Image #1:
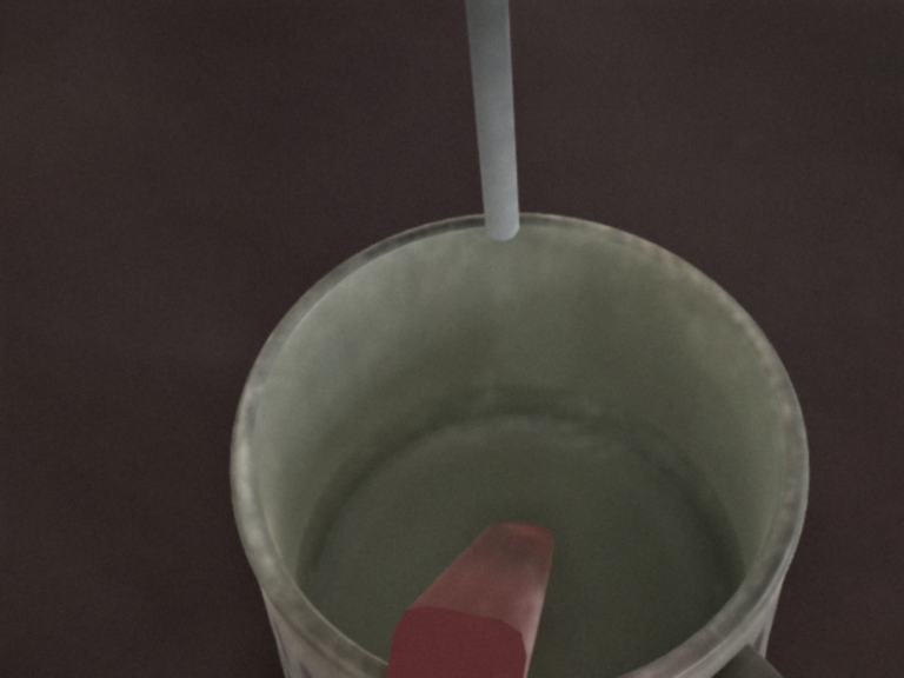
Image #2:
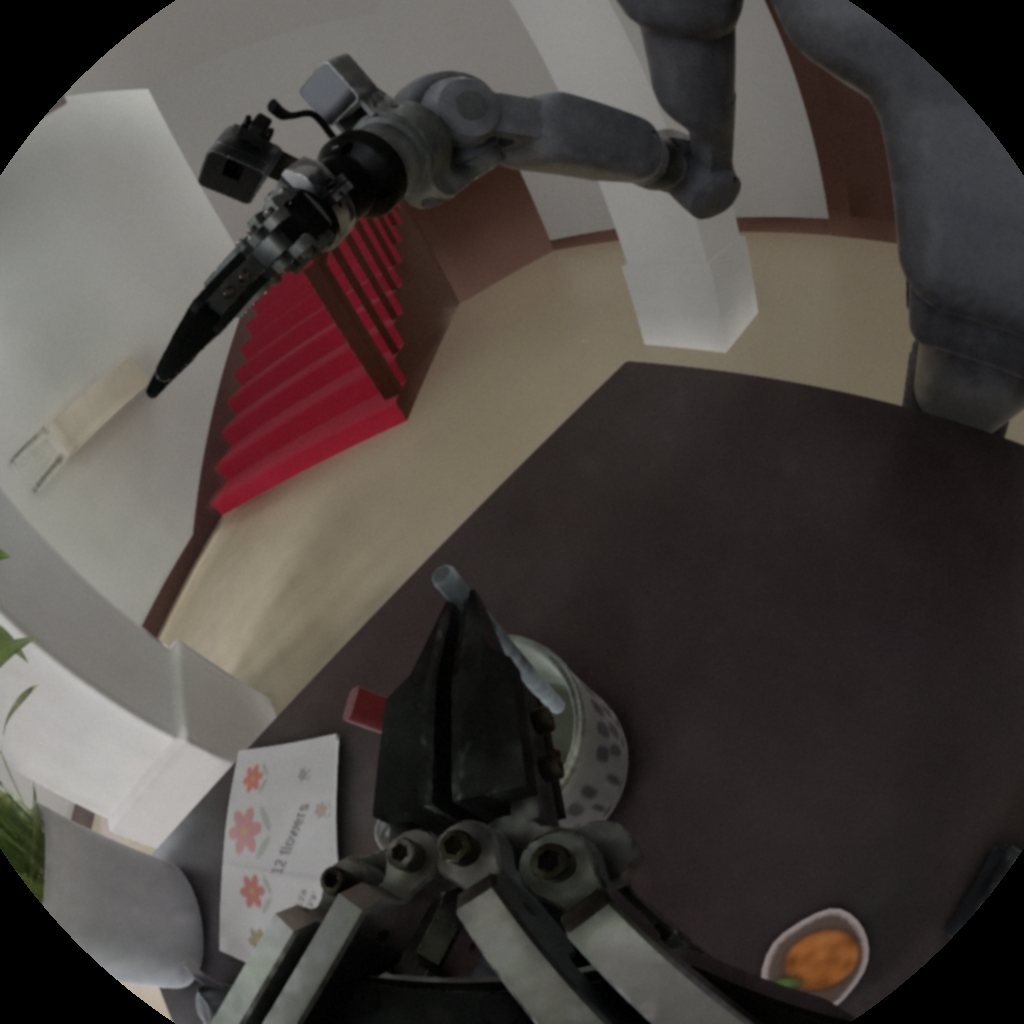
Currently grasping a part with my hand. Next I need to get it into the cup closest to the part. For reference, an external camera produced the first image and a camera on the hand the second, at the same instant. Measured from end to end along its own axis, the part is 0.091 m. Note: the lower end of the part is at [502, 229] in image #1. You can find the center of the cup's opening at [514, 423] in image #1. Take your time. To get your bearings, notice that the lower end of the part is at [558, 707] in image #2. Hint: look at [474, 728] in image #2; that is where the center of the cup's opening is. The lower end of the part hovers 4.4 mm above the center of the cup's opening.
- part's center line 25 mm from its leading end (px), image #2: [536, 683]
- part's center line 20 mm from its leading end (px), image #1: [497, 154]
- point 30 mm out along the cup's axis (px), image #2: [439, 705]
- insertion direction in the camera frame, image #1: [0.06, 0.57, 0.82]
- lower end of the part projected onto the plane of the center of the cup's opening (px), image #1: [502, 244]
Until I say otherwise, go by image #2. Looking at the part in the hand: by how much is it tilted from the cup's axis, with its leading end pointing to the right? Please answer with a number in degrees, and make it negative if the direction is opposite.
1
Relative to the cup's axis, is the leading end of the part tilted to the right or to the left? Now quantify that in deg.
1° right
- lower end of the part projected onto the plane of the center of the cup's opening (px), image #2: [561, 710]
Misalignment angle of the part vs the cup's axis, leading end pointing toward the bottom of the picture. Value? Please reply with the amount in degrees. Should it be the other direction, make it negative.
2
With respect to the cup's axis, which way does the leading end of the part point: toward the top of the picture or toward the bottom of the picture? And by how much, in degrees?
2° down
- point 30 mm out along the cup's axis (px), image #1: [512, 320]
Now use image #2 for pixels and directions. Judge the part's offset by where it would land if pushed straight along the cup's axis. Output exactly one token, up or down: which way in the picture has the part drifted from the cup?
up
